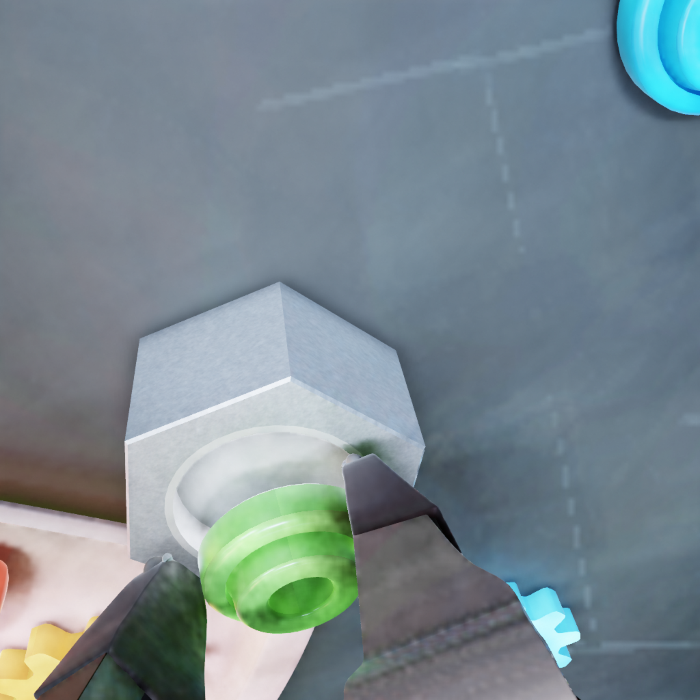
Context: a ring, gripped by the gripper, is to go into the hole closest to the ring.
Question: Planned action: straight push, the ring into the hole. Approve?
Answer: No. Swing the ring's rear end 8° to the left and 5° toward the viewer, pivoting on its leading end. Move the ring 2.0 mm to the left and 4.0 mm toward the viewer. Then push it straight in.
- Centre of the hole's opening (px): (273, 505)
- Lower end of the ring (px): (286, 539)
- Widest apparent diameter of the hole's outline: 199 px
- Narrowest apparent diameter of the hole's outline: 136 px
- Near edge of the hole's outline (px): (266, 432)
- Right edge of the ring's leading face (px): (372, 518)
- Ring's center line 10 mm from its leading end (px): (298, 584)
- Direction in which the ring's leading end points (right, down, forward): [-0.28, -0.65, 0.71]
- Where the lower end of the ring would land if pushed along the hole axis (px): (284, 518)
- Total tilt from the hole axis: 10°
